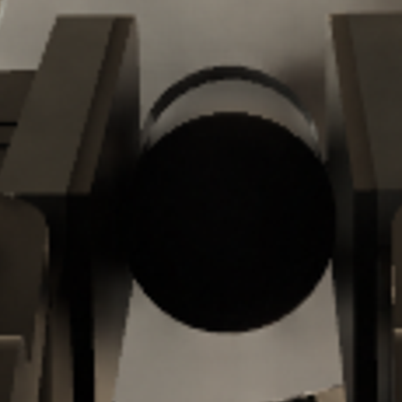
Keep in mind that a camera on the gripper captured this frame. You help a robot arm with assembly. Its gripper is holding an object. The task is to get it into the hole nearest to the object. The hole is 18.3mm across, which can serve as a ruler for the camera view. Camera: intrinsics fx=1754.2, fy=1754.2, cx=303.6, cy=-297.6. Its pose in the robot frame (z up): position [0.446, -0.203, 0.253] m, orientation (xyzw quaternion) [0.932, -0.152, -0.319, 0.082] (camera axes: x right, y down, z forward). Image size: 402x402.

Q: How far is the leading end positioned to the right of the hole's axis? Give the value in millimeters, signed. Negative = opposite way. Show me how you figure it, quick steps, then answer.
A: Leading end at [231, 169], hole at [228, 155]
Gap along the axis ≈ 4.9 mm
Pushed straight in, it lands at [232, 153]
Its miss has a component of 3.4 px to the right
Scale that way ≈ 9.91 px/mm
Offset = 3.4 / 9.91 = 0.3 mm
=> +0.3
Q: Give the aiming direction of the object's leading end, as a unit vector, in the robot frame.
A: [-0.67, -0.16, -0.73]
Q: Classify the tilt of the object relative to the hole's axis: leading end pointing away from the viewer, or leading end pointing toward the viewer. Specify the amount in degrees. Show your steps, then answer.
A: If it were straight, the object would be seen about 18° from end-on
It's seen about 8° from end-on
Its tail end leans 18 - 8 = 10° toward the viewer, so its leading end points away from the viewer
=> 10° away
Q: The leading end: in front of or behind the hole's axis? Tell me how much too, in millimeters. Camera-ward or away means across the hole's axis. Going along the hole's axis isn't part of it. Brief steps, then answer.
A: Leading end at [231, 169], hole at [228, 155]
Gap along the axis ≈ 4.9 mm
Pushed straight in, it lands at [232, 153]
Its miss has a component of 1.9 px toward the viewer
Scale that way ≈ 9.76 px/mm
Offset = 1.9 / 9.76 = 0.2 mm
=> 0.2 mm in front
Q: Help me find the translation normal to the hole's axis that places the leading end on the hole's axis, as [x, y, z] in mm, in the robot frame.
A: [-0.3, 0.0, 0.2]
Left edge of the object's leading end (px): [142, 163]
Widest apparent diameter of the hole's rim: 183 px
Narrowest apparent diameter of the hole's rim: 178 px
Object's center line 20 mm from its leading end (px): [230, 202]
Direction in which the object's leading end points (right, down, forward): [-0.04, 0.12, 0.99]
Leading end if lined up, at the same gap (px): [227, 170]
